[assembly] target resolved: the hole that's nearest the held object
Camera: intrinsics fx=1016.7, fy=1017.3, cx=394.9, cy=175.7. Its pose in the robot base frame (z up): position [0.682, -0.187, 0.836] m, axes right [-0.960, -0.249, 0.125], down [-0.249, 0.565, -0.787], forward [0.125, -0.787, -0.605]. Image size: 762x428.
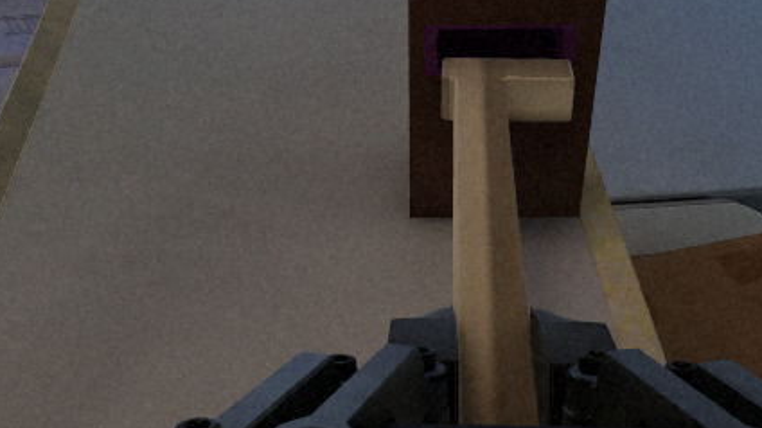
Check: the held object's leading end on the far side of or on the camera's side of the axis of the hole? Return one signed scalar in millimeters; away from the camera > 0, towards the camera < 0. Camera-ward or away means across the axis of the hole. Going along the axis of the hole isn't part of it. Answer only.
3.4
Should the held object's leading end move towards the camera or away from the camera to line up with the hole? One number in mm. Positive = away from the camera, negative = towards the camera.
-3.4
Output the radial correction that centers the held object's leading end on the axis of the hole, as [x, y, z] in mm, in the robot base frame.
[1.3, 0.3, 3.1]
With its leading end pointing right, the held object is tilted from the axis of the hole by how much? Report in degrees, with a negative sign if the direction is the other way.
1
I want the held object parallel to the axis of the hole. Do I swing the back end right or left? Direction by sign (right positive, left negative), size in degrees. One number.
1
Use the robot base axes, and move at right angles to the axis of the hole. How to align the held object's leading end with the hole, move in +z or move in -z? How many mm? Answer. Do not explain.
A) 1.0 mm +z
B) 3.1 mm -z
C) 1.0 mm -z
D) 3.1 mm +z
D
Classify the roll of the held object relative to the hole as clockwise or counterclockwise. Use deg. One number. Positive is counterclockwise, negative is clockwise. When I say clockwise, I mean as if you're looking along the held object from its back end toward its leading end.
0
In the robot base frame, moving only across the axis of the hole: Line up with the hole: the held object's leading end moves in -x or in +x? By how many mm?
+x, 1.3 mm
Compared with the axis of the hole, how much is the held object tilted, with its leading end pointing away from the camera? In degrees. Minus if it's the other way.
7
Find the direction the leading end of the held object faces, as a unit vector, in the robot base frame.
[0.19, -0.98, -0.12]
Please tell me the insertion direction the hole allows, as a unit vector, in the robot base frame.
[0.25, -0.97, 0.00]
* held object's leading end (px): x=505, y=79
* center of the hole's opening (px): x=499, y=50
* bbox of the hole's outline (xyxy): [437, 28, 564, 71]
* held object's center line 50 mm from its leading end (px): x=512, y=151
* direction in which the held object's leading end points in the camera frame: [0.05, -0.51, 0.86]
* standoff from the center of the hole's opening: 13.4 mm
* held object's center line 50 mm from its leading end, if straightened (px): x=518, y=168
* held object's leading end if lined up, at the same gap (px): x=502, y=70
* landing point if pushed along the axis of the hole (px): x=501, y=58
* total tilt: 8 degrees
